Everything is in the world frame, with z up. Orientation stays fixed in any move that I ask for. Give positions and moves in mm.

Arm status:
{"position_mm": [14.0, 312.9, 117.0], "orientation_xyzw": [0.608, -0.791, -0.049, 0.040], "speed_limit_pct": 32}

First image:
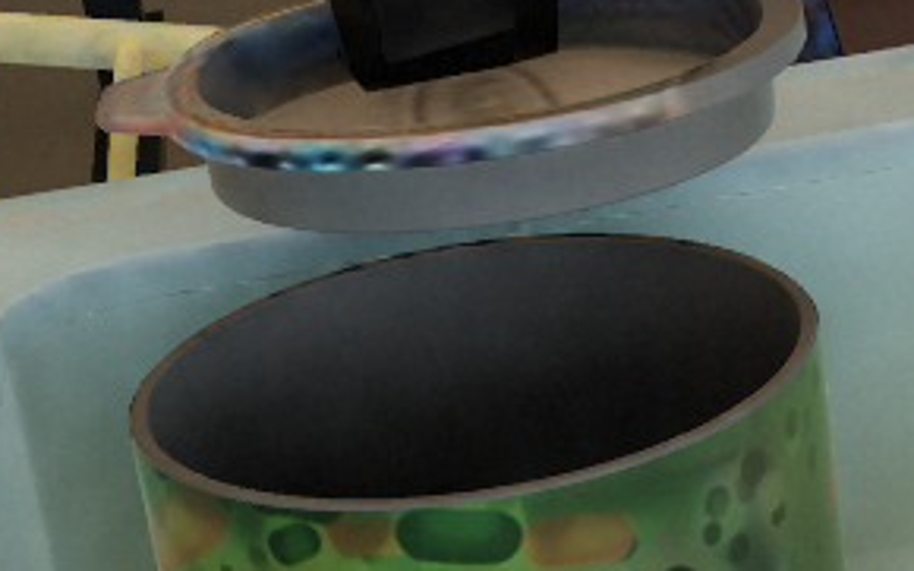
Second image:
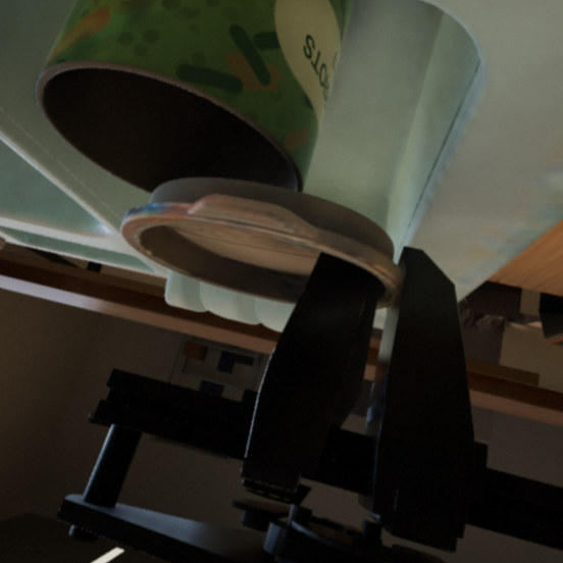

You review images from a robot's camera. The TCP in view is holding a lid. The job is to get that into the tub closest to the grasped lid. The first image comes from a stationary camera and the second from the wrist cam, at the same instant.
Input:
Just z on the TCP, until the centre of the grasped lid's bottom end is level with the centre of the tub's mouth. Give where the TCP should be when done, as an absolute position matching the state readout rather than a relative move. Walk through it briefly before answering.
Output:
Now at [14.0, 312.9, 117.0]
Move by [0.0, 0.0, -11.4]
x: 14.0 + 0.0 = 14.0
y: 312.9 + 0.0 = 312.9
z: 117.0 - 11.4 = 105.6
=> [14.0, 312.9, 105.6]
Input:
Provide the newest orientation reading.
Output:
[0.608, -0.791, -0.049, 0.040]
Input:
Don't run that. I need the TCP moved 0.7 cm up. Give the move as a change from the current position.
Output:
[0.0, 0.0, 7.0]
